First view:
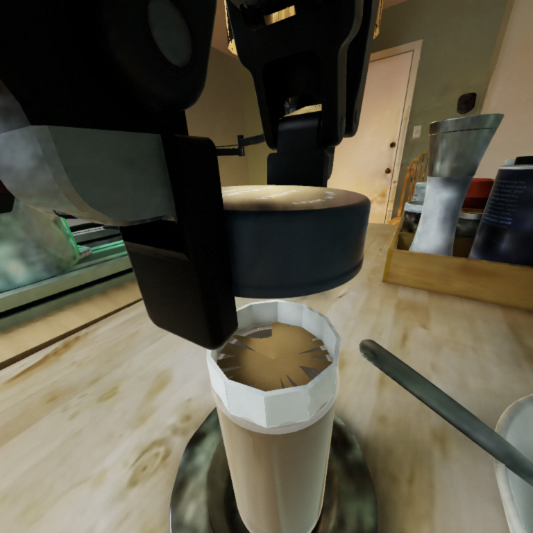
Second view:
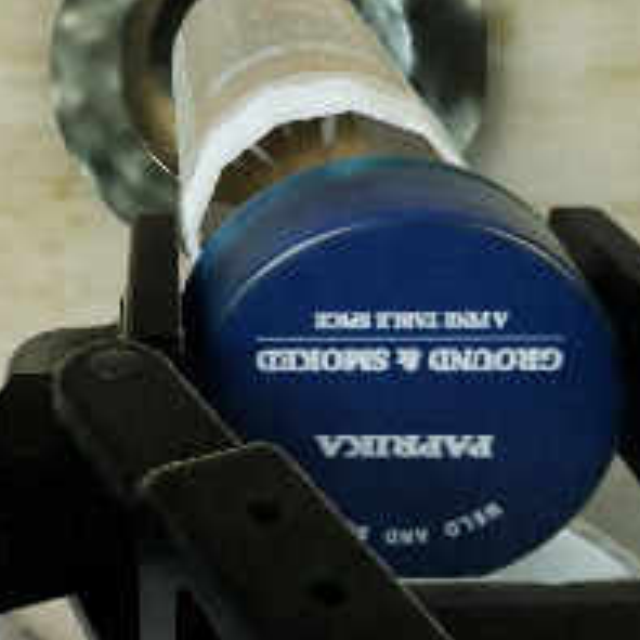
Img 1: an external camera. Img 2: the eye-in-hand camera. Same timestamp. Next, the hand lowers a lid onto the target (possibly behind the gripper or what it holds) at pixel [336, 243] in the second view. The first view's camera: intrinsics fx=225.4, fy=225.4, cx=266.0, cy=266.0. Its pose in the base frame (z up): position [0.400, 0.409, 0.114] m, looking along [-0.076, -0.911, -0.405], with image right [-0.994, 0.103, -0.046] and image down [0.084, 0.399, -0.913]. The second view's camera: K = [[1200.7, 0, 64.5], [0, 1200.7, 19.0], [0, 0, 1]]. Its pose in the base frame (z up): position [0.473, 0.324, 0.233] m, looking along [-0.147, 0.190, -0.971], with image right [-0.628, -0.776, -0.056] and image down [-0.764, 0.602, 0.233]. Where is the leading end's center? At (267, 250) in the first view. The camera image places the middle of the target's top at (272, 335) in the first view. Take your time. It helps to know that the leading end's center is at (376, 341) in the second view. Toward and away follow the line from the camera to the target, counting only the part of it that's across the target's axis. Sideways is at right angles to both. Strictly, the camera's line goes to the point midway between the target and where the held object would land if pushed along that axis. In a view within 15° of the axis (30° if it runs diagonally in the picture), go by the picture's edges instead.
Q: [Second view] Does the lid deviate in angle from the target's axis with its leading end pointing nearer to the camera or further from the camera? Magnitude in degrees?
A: Nearer, 2.5°

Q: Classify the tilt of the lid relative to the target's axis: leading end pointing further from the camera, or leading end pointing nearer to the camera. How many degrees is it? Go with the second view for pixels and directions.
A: Nearer, 2.5°

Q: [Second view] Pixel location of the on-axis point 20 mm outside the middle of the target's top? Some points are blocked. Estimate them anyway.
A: (360, 304)

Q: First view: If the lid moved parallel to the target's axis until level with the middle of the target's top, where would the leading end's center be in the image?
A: (271, 334)

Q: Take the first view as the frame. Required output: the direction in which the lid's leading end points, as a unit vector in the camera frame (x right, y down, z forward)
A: [0.00, 0.91, 0.42]

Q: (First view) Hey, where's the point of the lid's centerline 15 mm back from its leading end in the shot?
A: (267, 197)

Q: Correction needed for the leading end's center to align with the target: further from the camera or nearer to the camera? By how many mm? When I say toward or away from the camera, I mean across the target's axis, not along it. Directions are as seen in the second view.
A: Further, 0.4 mm

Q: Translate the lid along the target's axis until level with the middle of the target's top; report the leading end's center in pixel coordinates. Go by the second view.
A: (337, 241)

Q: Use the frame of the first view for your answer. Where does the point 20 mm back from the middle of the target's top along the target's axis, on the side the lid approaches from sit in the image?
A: (270, 284)

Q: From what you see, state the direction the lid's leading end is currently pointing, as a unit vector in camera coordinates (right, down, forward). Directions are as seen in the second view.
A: [0.05, -0.27, 0.96]

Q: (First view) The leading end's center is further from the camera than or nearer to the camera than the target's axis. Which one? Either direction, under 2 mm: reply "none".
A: none
